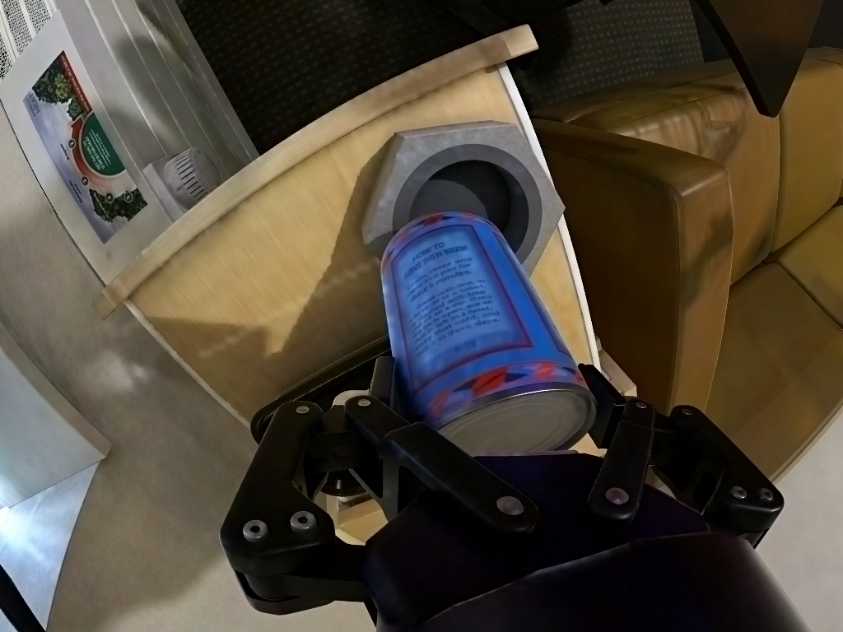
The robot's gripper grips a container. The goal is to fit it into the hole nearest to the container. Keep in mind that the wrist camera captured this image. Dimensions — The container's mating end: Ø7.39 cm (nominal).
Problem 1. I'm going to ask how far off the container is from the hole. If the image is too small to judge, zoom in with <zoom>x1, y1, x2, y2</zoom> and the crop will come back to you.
<zoom>230, 70, 720, 560</zoom>
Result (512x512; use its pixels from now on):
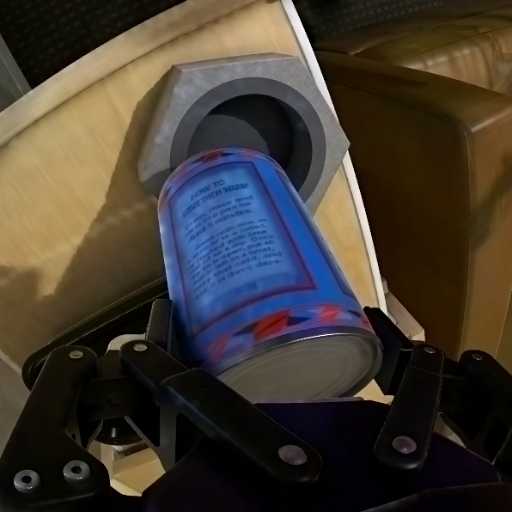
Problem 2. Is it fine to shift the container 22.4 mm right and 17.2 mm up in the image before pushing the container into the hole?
Not yet. Tilt the container's rear end 13° up in the image, pivoting on its leading end. Then make that move, and push it straight in.
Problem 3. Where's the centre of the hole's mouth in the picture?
(252, 159)
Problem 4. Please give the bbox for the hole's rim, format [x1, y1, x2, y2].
[187, 94, 312, 218]
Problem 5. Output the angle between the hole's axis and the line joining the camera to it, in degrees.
25°
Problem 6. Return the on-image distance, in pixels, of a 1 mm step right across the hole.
1.6
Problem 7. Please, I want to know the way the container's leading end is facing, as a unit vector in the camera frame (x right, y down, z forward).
[-0.17, -0.69, 0.70]
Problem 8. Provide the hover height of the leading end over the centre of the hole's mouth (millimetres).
24.8 mm
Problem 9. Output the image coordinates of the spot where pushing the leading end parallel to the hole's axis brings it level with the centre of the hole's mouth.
(215, 188)
